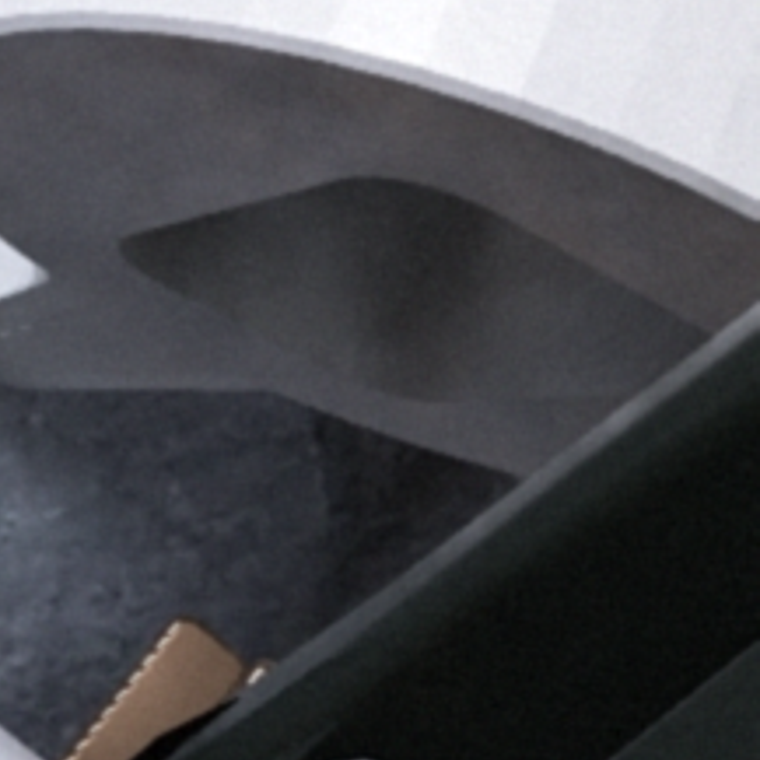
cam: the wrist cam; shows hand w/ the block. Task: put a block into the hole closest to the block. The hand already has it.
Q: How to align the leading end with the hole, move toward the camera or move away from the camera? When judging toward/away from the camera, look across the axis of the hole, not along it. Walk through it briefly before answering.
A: Leading end at (257, 658), hole at (398, 306)
Gap along the axis ≈ 26.0 mm
Pushed straight in, it lands at (408, 282)
Its miss has a component of 26.6 px toward the camera
Scale that way ≈ 4.63 px/mm
Offset = 26.6 / 4.63 = 5.7 mm
Answer: Away

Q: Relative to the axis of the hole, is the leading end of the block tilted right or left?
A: Right

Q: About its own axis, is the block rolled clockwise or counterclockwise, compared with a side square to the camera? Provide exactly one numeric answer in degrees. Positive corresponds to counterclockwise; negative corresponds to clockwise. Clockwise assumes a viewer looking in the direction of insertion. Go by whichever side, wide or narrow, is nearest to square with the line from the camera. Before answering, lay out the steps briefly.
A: Across its leading end, its midline runs from (222, 629) to (291, 687)
Square to the camera, that would run from (217, 627) to (297, 689)
So it's rolled about 28° clockwise
Answer: -28

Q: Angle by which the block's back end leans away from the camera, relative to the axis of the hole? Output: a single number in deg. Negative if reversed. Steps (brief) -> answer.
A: If it were straight, the block would be seen about 84° from end-on
It's seen about 85° from end-on
Its back end leans 85 - 84 = 1° away from the camera, so its leading end points toward the camera
Answer: +1
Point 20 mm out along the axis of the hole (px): (287, 582)
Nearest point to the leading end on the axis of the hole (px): (253, 666)
